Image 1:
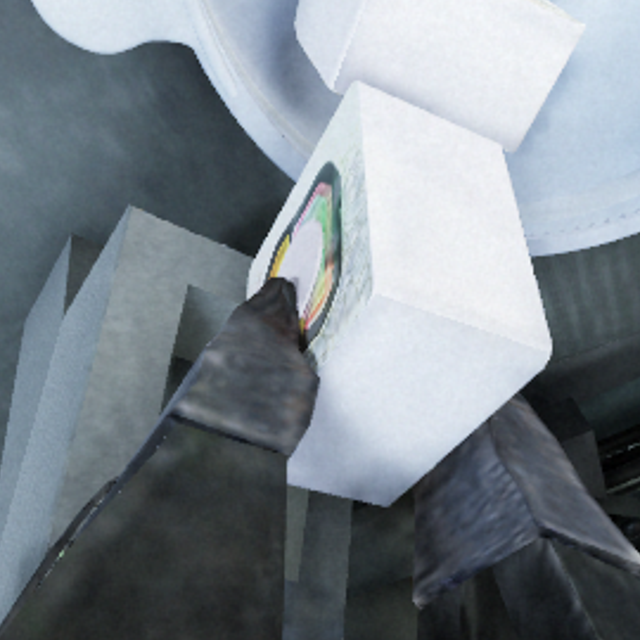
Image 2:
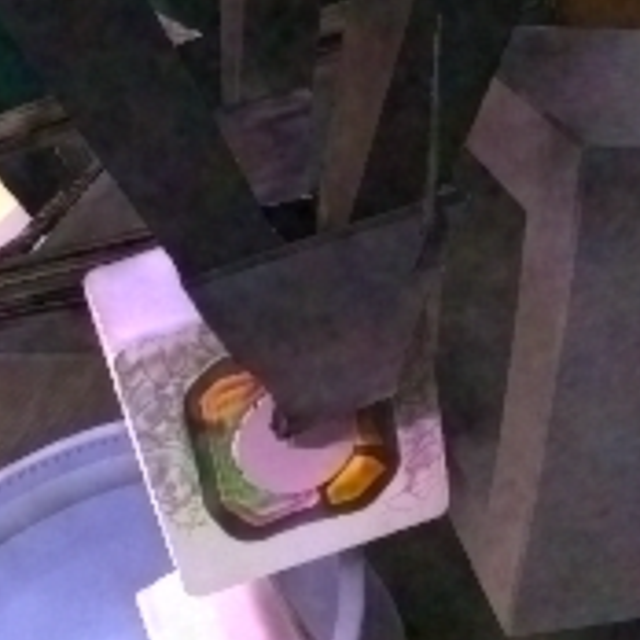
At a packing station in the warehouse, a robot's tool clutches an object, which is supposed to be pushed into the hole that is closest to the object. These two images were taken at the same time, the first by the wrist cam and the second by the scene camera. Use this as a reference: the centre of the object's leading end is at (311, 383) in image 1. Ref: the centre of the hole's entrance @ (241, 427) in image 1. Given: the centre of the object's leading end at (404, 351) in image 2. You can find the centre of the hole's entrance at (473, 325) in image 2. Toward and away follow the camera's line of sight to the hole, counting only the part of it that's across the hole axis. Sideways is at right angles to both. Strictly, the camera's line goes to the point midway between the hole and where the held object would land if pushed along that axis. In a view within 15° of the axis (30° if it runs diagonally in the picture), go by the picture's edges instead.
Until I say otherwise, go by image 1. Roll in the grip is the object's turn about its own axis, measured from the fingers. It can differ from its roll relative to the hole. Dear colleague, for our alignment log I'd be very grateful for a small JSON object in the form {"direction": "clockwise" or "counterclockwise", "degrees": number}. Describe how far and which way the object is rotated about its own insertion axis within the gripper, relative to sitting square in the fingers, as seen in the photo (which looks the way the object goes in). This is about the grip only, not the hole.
{"direction": "counterclockwise", "degrees": 4.2}
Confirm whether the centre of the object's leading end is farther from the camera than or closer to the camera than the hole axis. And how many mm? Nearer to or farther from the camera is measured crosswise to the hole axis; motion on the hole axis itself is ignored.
Farther, 10.8 mm
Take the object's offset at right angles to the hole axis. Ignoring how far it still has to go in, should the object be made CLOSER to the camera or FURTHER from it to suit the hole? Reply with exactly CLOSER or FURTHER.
CLOSER
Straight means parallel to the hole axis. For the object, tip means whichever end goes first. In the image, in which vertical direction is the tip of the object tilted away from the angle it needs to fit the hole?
Down
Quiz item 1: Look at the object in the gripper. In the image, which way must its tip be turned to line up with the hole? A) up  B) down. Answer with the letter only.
A
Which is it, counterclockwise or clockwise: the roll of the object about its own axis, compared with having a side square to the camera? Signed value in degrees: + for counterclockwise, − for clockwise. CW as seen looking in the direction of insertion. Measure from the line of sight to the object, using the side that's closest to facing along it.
28.8
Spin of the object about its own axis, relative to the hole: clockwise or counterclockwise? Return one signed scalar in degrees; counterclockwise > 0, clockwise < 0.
0.4
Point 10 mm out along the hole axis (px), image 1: (272, 404)
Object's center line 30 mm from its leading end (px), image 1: (416, 245)
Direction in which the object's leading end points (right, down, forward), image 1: [-0.43, 0.54, 0.73]
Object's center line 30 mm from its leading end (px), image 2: (186, 422)
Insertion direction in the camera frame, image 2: [0.99, -0.11, 0.08]
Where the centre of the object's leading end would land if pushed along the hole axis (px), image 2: (448, 348)
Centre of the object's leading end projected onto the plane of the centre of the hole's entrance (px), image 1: (291, 397)
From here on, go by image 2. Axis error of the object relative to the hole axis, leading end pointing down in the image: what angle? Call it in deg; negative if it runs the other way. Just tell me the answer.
-12.6
